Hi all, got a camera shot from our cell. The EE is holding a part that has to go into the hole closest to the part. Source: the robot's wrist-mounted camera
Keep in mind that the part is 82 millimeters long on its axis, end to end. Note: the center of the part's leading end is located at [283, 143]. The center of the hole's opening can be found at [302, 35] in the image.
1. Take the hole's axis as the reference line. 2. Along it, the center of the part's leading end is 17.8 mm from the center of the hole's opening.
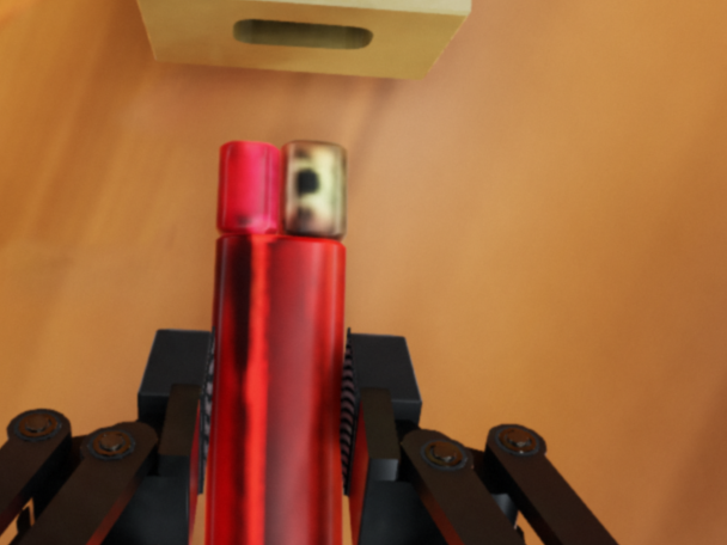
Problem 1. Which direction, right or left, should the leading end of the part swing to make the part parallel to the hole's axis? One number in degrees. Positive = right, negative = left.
1
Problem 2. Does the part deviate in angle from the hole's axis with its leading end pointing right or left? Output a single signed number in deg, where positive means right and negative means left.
-1
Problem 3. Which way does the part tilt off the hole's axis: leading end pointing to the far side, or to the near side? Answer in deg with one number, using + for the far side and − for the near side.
4
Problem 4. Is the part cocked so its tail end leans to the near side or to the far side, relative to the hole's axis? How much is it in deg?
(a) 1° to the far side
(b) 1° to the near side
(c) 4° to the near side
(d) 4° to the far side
c
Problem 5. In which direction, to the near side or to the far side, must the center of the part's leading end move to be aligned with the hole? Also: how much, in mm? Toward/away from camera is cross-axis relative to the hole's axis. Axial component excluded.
2.1 mm to the near side
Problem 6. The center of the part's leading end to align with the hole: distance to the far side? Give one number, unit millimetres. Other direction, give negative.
-2.1
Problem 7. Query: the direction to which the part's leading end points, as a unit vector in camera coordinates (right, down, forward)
[0.03, -0.98, 0.18]
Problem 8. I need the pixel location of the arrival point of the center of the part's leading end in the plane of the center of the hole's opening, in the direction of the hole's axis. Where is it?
[289, 39]
